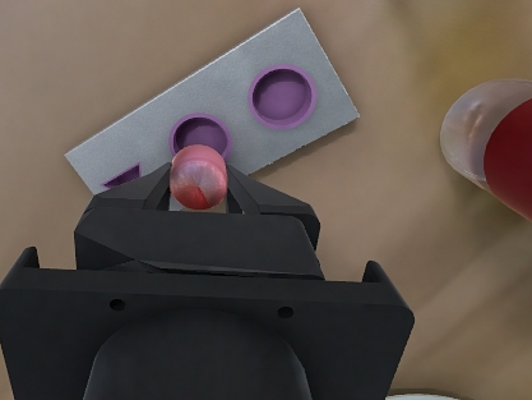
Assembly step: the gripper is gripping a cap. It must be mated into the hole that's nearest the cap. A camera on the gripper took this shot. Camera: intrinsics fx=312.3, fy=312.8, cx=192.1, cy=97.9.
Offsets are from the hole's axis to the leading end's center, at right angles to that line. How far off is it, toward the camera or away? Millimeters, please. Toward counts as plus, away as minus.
-13 mm
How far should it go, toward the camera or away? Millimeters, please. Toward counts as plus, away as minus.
+13 mm
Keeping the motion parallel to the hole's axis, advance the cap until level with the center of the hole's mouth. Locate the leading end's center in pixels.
(199, 164)
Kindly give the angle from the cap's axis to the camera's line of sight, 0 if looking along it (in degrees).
30
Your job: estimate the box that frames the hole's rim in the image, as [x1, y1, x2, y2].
[173, 117, 228, 169]
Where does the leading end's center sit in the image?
(198, 169)
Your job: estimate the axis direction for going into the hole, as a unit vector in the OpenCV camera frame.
[0.09, -0.24, 0.97]
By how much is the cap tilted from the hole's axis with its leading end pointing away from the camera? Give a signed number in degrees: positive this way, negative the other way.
-3
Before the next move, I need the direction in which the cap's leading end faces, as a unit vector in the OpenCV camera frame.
[0.03, -0.30, 0.95]
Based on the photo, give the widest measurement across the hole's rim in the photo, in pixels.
56
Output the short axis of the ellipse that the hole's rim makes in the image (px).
52
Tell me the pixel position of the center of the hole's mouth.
(200, 144)
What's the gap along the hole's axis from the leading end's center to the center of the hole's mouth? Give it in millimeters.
7 mm
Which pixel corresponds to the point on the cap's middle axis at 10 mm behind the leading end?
(198, 179)
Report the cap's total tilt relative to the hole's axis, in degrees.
5
